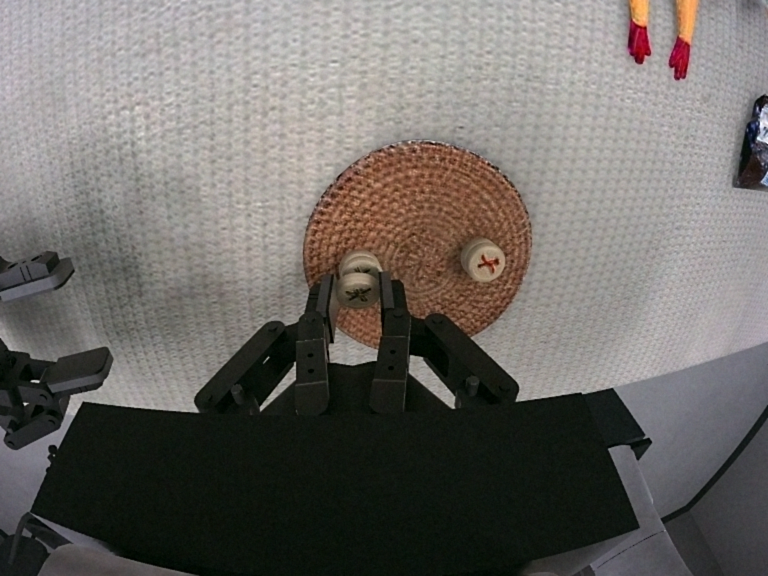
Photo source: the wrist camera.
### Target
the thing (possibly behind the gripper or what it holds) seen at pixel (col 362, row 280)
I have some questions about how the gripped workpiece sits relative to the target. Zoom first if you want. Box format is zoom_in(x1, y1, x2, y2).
zoom_in(310, 220, 410, 320)
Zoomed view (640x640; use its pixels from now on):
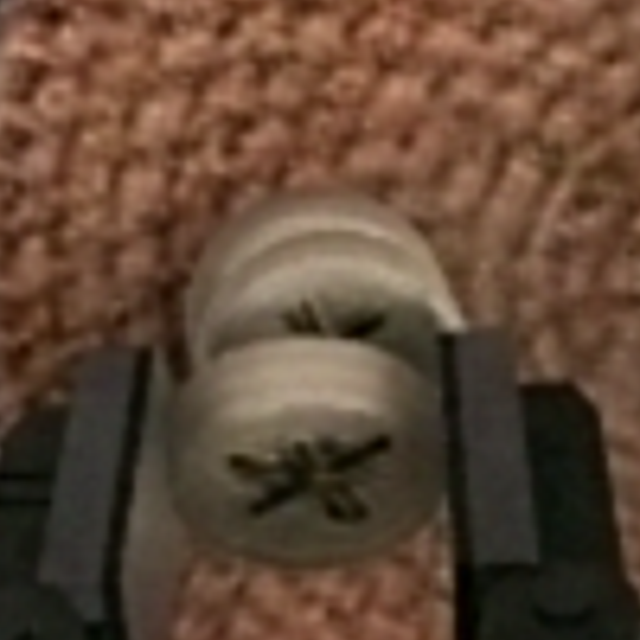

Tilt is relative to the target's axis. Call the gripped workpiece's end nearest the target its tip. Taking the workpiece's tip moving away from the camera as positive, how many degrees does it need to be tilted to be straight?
21°

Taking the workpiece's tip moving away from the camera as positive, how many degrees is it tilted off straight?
-21°

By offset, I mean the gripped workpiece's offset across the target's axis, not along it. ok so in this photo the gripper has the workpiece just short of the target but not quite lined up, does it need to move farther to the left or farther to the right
farther to the right

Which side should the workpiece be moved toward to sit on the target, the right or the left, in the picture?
right

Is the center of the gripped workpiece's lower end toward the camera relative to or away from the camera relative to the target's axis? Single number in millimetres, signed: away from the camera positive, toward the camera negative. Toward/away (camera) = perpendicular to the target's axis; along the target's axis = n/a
-0.6

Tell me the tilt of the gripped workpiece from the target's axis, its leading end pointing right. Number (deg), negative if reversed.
3
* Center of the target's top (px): (335, 385)
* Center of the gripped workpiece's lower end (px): (306, 419)
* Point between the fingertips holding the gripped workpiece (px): (303, 463)
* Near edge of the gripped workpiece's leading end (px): (294, 327)
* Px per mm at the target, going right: 10.5
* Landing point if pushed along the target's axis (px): (303, 382)
